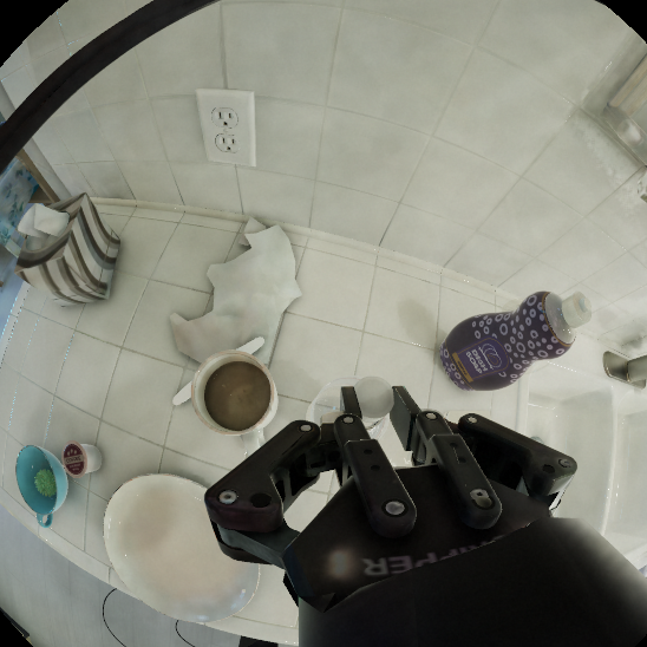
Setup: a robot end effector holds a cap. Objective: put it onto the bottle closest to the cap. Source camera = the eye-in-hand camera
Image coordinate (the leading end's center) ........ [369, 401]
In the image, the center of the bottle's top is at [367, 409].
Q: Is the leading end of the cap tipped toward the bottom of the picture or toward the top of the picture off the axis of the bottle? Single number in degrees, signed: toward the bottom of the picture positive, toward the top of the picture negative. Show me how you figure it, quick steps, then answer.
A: Leading end at [369, 401]
10 mm back along its center line: [372, 397]
If it were straight, that would be at [373, 399]
The difference has a component of 2.2 px toward the top of the picture
At about 1.75 px/mm, that's 2.2 / 1.75 = 1.3 mm
Its back end leans asin(1.3 / 10) = 7° that way, so its leading end points toward the bottom of the picture
Final answer: 7
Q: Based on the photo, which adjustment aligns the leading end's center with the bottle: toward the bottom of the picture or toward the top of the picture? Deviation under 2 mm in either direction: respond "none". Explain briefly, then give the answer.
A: Leading end at [369, 401], bottle at [367, 409]
Gap along the axis ≈ 12.7 mm
Pushed straight on, it lands at [364, 403]
Its miss has a component of 6.4 px toward the top of the picture
Scale that way ≈ 1.55 px/mm
Offset = 6.4 / 1.55 = 4.1 mm
Final answer: down
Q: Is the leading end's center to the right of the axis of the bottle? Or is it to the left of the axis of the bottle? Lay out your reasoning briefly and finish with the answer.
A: Leading end at [369, 401], bottle at [367, 409]
Gap along the axis ≈ 12.7 mm
Pushed straight on, it lands at [364, 403]
Its miss has a component of 2.8 px to the left
Scale that way ≈ 1.52 px/mm
Offset = 2.8 / 1.52 = 1.8 mm
Final answer: left
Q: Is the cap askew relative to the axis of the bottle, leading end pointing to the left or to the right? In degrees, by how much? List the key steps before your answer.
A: Leading end at [369, 401]
10 mm back along its center line: [372, 397]
If it were straight, that would be at [373, 399]
The difference has a component of 1.0 px to the left
At about 1.7 px/mm, that's 1.0 / 1.7 = 0.6 mm
Its back end leans asin(0.6 / 10) = 3° that way, so its leading end points to the right
Final answer: right, 3 deg
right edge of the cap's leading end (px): [390, 401]
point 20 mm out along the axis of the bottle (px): [375, 407]
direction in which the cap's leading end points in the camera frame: [-0.08, 0.41, 0.91]
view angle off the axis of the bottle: 15 deg
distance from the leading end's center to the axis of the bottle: 4.5 mm
